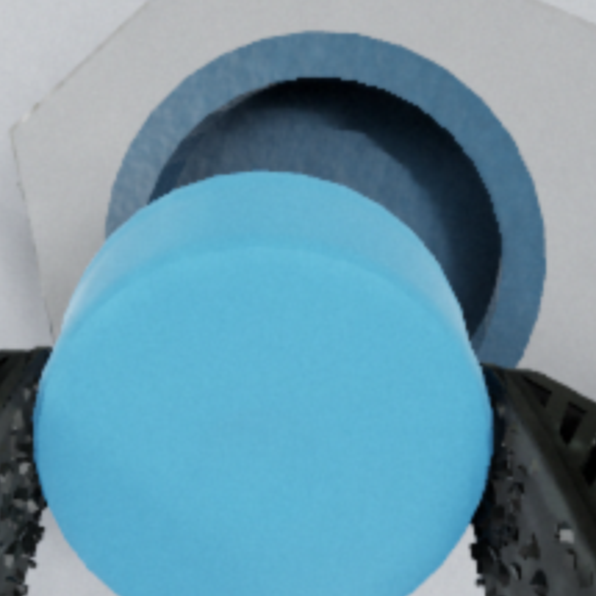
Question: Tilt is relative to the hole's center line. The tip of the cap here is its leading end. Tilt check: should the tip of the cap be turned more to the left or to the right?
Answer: right
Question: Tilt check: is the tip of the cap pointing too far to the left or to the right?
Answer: left
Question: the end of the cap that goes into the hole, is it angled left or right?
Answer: left
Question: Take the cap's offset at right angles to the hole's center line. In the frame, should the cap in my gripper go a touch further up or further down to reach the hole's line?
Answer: up
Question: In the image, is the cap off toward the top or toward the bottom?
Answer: Bottom
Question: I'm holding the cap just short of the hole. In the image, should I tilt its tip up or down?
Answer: Down
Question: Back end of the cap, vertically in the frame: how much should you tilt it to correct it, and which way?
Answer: 6°, up
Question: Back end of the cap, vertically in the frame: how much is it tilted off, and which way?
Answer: 6°, down
